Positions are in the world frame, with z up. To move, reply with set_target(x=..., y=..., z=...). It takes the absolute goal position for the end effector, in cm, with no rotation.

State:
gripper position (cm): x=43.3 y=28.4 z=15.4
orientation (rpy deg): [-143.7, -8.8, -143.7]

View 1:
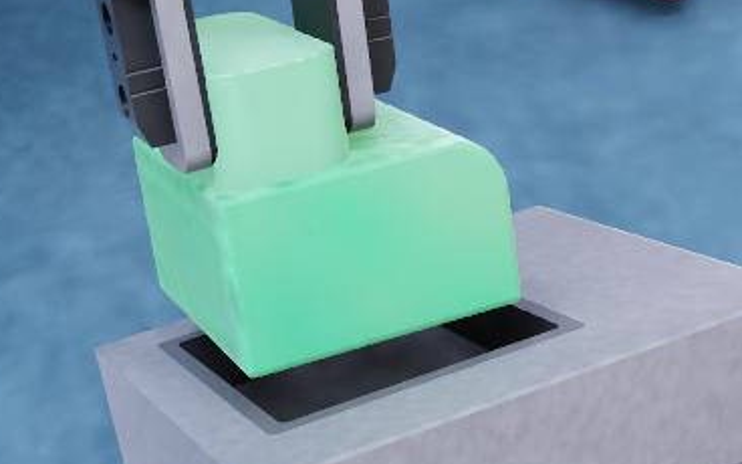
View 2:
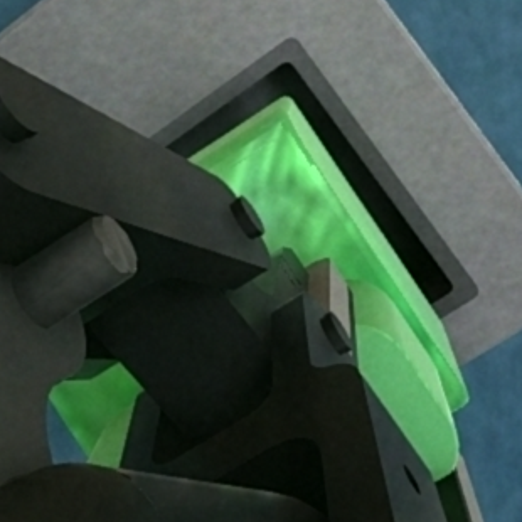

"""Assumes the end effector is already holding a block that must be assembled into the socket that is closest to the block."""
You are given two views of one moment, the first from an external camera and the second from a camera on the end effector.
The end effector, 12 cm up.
set_target(x=43.3, y=28.4, z=27.4)
